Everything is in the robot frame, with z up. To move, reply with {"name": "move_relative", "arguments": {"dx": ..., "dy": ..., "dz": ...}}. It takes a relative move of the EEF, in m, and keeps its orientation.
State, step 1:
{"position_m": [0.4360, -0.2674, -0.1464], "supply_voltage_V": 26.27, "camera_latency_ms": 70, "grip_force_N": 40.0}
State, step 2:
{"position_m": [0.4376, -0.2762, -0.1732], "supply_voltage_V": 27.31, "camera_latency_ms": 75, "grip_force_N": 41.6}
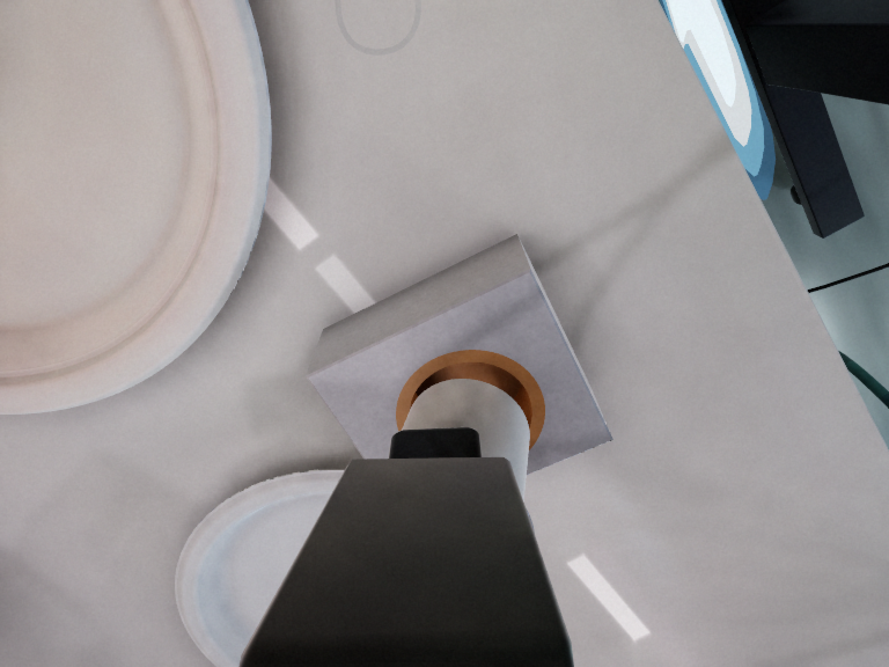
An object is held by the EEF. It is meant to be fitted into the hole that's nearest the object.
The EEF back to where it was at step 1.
{"name": "move_relative", "arguments": {"dx": -0.0016, "dy": 0.0088, "dz": 0.0268}}
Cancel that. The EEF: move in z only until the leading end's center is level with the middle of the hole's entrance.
{"name": "move_relative", "arguments": {"dx": 0.0000, "dy": 0.0000, "dz": -0.0196}}
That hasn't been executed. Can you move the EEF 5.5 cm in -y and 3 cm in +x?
{"name": "move_relative", "arguments": {"dx": 0.0300, "dy": -0.0550, "dz": 0.0000}}
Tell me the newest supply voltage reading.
27.31 V
